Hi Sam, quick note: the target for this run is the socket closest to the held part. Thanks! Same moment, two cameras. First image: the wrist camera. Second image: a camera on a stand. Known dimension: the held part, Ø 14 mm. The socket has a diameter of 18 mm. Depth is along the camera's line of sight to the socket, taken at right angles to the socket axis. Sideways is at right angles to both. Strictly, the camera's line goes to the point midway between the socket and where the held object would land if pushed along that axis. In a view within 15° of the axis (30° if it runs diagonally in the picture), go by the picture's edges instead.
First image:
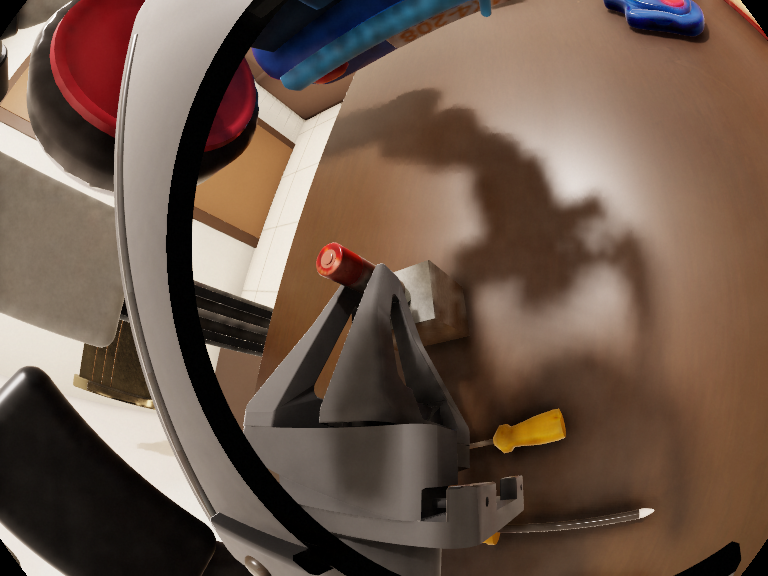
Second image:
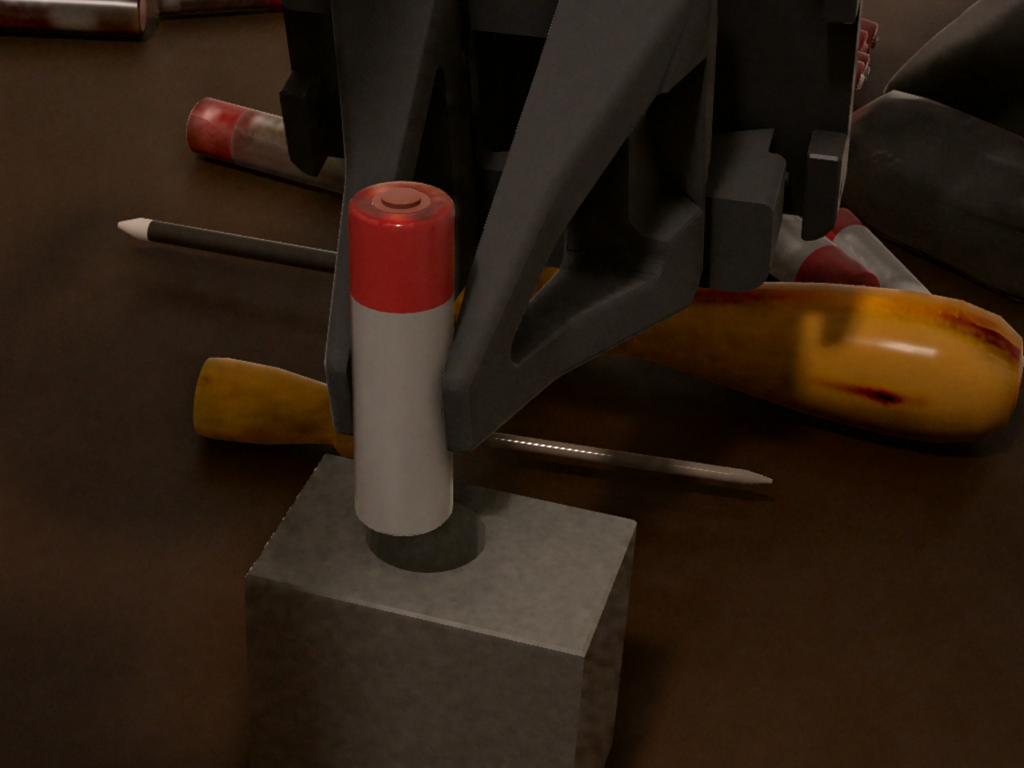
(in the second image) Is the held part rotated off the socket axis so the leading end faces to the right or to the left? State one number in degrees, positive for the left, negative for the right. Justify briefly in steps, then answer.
Leading end at [403, 510]
50 mm back along its center line: [401, 195]
If it were straight, that would be at [412, 206]
The difference has a component of 11.5 px to the left
At about 7.63 px/mm, that's 11.5 / 7.63 = 1.5 mm
Its rear end leans asin(1.5 / 50) = 2° that way, so its leading end points to the right
=> -2

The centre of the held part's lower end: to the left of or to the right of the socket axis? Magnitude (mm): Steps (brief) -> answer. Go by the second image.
Leading end at [403, 510], socket at [426, 534]
Gap along the axis ≈ 5.7 mm
Pushed straight in, it lands at [403, 541]
Its miss has a component of 22.9 px to the left
Scale that way ≈ 6.81 px/mm
Offset = 22.9 / 6.81 = 3.4 mm
=> left, 3.4 mm

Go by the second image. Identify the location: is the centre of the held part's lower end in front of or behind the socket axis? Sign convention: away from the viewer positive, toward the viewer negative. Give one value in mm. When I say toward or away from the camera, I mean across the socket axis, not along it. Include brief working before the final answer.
The second image: leading end at [403, 510], socket at [426, 534]
The first image: leading end at [393, 292], socket at [395, 302]
Let g be the gap along the axis, d the offset away from the second image's camera, and s the offset to the right in the second image
s ≈ -3.4 mm
In the second image it looks 3.2 mm out along the axis: 0.79 g + 0.62 d = 3.2
In the first image it looks 3.2 mm out along the axis: 0.61 g - 0.64 d + 0.46 s = 3.2
Solving: g = 5.7 mm, d = -2.0 mm
=> -2.0

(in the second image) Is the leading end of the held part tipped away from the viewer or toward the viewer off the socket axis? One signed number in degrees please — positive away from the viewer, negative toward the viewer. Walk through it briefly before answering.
If it were straight, the held part would be seen about 53° from end-on
It's seen about 56° from end-on
Its rear end leans 56 - 53 = 3° away from the viewer, so its leading end points toward the viewer
=> -3
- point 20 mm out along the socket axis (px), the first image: [372, 290]
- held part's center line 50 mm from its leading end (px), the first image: [326, 258]
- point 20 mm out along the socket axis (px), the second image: [430, 422]
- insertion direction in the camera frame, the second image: [-0.05, 0.83, 0.55]
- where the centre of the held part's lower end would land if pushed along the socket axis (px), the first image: [399, 295]
